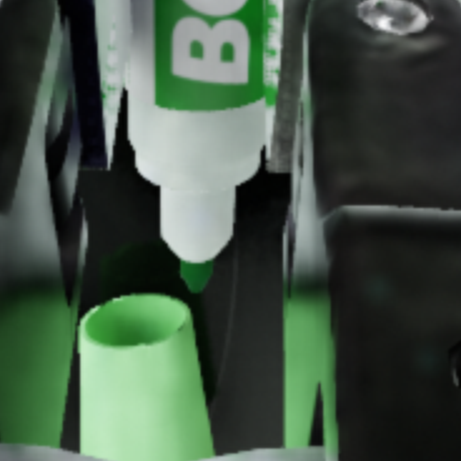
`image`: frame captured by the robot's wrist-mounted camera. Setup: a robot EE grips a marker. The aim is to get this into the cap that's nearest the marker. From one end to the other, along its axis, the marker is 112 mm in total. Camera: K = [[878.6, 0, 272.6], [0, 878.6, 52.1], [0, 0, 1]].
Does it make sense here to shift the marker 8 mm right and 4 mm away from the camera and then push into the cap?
No. That move goes the wrong way. Swing the marker's rear end 4 degrees left and 10 degrees away from the camera, pivoting on its leading end. Shift the marker 8 mm left and 4 mm away from the camera. Then push it straight in.
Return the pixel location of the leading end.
(196, 289)
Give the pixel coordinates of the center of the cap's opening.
(135, 319)
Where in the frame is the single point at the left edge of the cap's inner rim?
(84, 326)
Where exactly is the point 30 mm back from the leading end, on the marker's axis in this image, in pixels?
(199, 81)
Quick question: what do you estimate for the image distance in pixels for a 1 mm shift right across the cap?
7.4
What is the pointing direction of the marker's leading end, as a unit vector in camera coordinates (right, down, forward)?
[-0.04, 0.93, 0.35]
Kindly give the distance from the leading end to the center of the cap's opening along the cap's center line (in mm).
5 mm
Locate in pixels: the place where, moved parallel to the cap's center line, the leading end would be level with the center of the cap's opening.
(199, 327)
